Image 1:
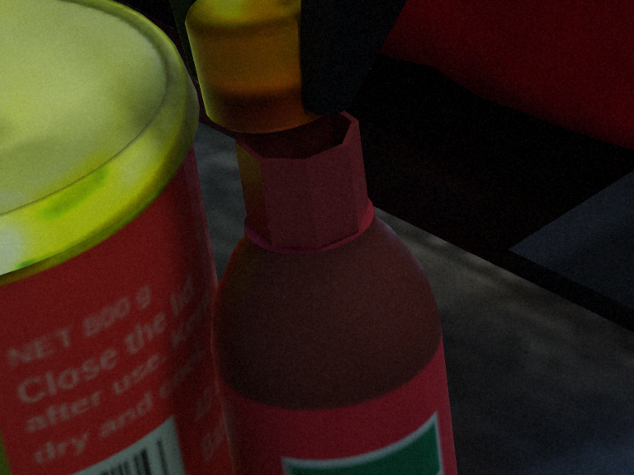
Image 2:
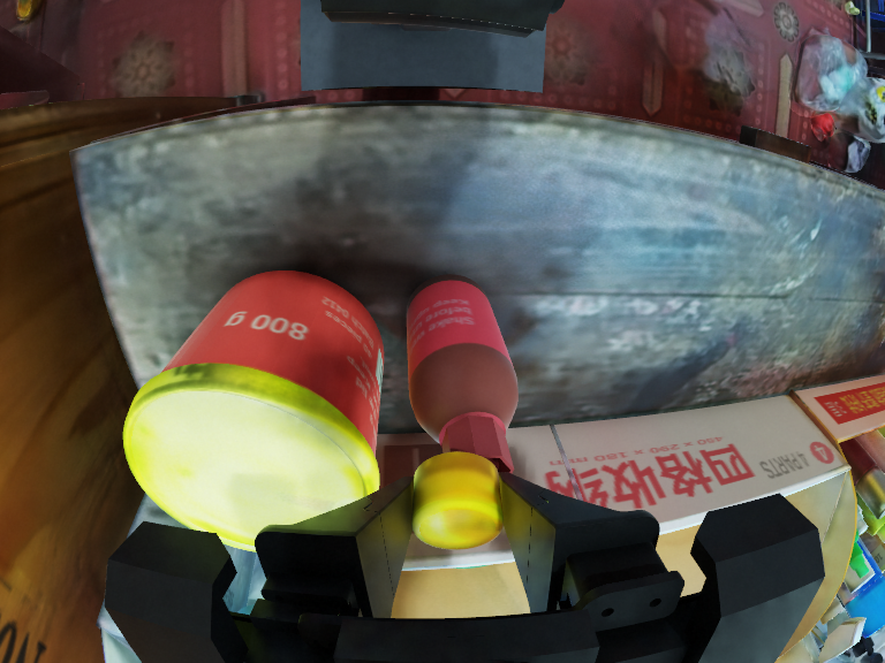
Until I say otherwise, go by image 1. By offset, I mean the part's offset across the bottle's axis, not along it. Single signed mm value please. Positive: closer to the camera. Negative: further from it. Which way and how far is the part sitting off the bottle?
-11

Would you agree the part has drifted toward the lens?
No

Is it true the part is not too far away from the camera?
No

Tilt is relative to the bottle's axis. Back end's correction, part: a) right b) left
a

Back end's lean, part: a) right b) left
b

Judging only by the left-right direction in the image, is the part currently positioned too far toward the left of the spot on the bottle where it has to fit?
Yes

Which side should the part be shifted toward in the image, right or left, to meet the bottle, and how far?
Right, 3 mm

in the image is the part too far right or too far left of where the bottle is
too far left

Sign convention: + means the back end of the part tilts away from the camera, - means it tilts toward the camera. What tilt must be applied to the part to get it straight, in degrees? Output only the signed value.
-4

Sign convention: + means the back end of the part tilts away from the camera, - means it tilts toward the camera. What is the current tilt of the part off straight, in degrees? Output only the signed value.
+4

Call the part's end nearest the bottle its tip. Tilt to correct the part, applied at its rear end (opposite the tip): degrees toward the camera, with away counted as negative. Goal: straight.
4°
